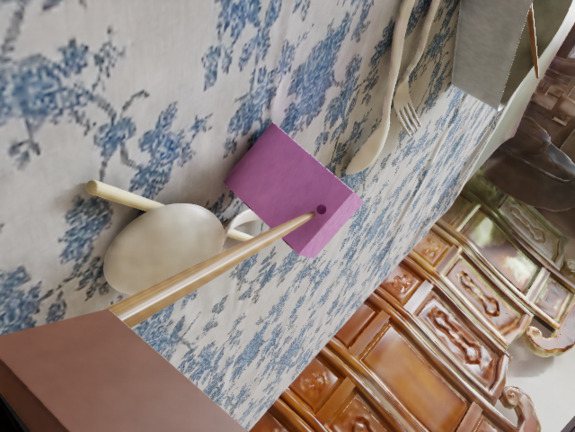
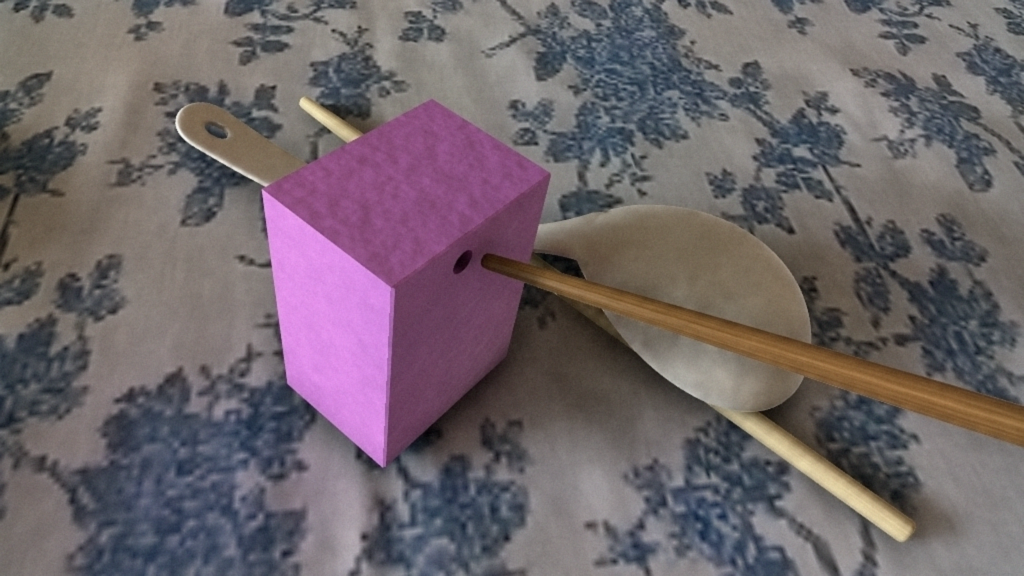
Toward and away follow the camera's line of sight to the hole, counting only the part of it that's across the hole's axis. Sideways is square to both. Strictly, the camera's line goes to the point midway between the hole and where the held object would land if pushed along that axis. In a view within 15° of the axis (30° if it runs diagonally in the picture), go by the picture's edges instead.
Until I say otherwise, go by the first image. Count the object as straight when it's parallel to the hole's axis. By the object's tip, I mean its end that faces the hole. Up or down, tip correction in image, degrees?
Down 15°

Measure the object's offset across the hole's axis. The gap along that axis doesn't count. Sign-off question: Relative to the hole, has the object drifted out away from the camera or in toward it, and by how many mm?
Out away from the camera, 2.1 mm

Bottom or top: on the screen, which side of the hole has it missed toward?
bottom
